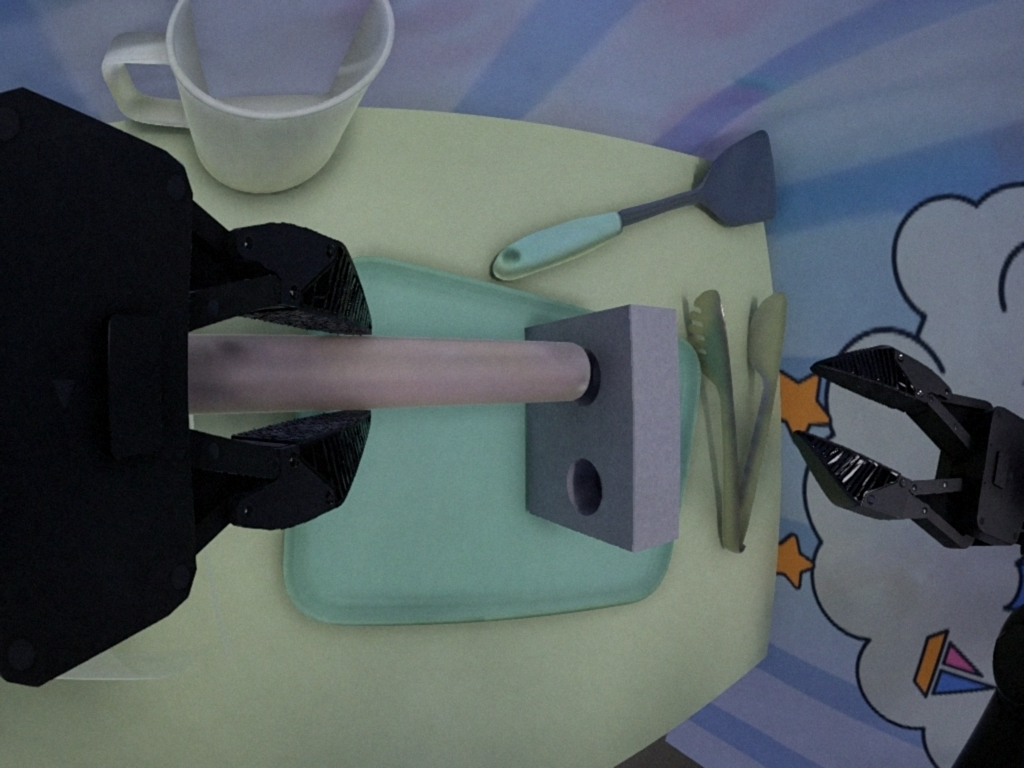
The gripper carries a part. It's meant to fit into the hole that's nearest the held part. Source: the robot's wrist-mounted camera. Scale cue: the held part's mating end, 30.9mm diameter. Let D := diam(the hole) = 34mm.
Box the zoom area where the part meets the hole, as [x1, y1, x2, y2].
[360, 190, 660, 490]
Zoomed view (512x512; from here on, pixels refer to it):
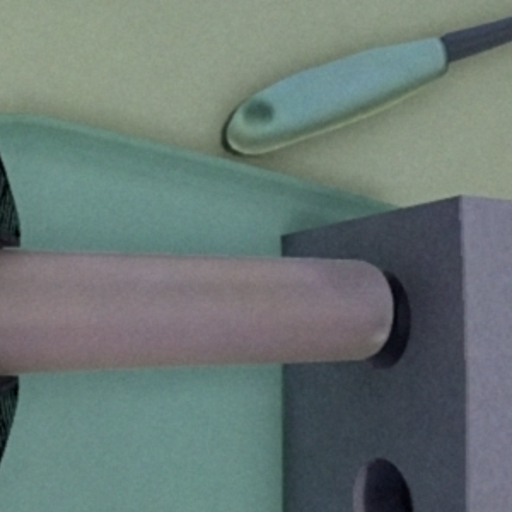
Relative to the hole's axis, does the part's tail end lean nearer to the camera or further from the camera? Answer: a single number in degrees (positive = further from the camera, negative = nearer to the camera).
-4
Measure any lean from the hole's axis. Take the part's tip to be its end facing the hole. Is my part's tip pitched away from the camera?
Yes.
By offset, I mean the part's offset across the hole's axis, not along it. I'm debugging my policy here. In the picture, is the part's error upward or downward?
Upward
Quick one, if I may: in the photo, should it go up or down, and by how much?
Down, 3.1 mm
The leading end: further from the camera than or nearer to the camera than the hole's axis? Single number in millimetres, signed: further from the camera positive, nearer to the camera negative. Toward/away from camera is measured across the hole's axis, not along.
-11.1
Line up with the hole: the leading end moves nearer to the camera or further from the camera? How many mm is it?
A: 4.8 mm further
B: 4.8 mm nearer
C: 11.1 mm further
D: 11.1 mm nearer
C
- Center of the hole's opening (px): [378, 319]
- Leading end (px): [363, 310]
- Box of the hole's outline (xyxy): [348, 268, 410, 370]
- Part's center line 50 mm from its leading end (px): [221, 310]
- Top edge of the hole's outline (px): [377, 267]
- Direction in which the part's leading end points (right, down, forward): [0.84, -0.02, 0.54]
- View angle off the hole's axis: 53°
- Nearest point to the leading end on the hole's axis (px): [343, 320]
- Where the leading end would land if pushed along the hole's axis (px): [398, 309]
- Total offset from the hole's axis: 11.5 mm
